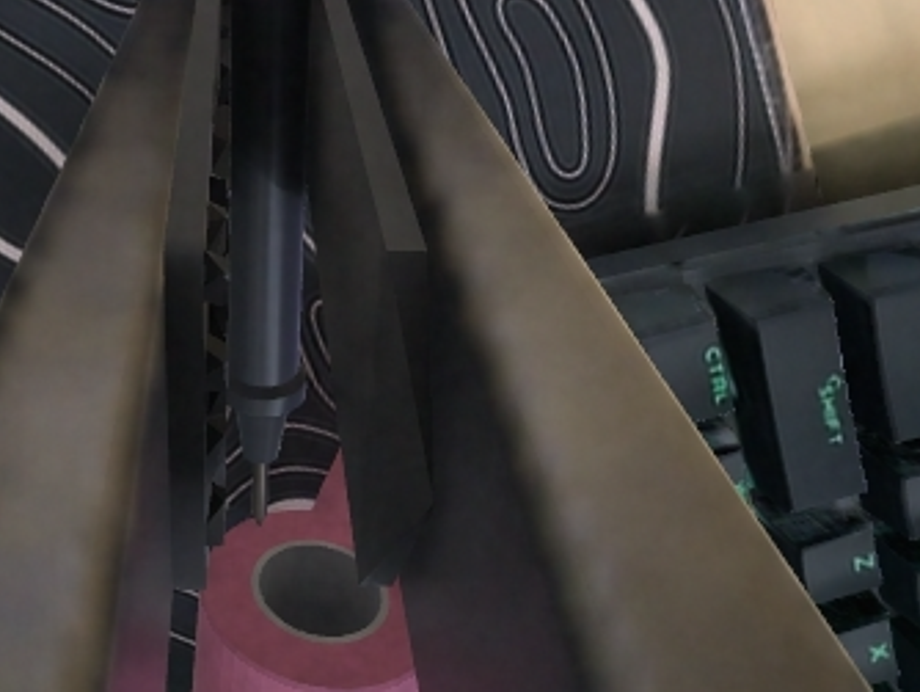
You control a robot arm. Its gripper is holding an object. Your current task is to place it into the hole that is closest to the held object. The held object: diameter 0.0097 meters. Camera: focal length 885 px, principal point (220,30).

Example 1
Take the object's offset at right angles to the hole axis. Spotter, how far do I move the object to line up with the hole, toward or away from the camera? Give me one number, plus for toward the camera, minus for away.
-8.9 mm

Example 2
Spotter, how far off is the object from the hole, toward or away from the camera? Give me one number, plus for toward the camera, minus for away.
+8.9 mm

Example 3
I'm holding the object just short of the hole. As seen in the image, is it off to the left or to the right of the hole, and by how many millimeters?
To the left, 7.8 mm

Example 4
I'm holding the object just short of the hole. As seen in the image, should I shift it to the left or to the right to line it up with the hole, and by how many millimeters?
To the right, 7.8 mm

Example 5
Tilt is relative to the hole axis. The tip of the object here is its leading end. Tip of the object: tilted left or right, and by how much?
Right by 3°

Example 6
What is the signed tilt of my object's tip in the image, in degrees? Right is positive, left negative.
3°

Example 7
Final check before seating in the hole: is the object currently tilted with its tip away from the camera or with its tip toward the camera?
It is tilted with its tip 6° away from the camera.

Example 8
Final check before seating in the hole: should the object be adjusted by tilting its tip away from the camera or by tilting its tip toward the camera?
It should be adjusted by tilting its tip 6° toward the camera.
